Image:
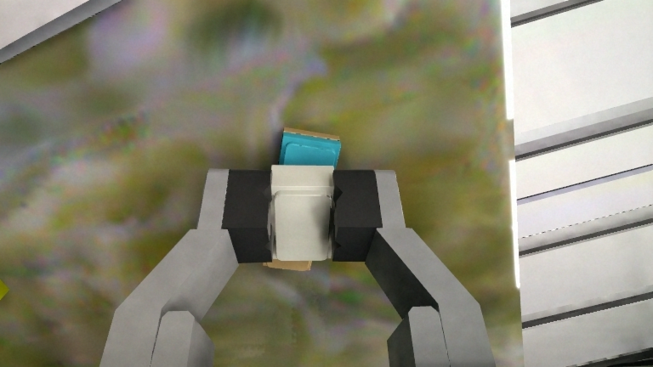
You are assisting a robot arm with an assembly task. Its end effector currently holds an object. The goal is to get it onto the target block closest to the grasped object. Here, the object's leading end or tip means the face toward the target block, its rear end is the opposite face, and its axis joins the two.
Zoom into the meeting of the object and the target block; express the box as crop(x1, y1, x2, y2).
crop(210, 110, 380, 280)
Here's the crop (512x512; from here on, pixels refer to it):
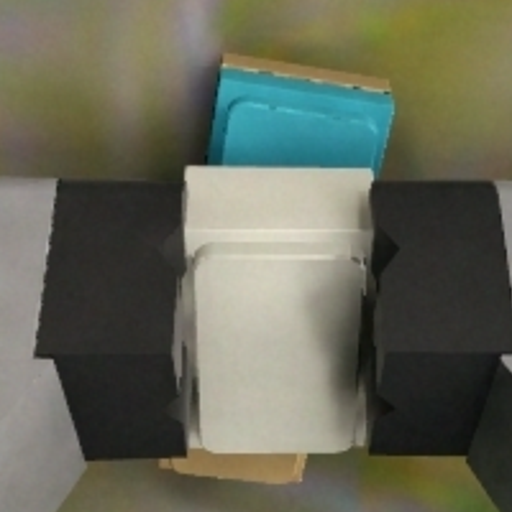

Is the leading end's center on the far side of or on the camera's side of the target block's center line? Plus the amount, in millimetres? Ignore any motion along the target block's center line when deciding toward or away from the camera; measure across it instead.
0 mm

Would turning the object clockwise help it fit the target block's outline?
Yes.

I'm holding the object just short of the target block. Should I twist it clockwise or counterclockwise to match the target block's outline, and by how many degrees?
Clockwise, 9 degrees.

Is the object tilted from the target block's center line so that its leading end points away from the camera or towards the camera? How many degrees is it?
5° towards

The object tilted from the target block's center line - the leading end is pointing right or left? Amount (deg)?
0°

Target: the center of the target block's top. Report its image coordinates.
[278, 256]

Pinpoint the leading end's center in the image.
[277, 277]

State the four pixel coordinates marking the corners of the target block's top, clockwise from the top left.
[227, 99], [384, 123], [321, 391], [183, 374]

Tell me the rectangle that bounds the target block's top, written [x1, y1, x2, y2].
[183, 99, 384, 391]

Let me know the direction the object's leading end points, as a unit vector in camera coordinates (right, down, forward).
[-0.05, -0.56, 0.82]

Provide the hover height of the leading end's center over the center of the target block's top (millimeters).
4

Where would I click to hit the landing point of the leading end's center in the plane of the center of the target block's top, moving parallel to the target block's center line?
[277, 256]

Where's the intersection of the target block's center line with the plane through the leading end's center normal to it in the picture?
[278, 277]
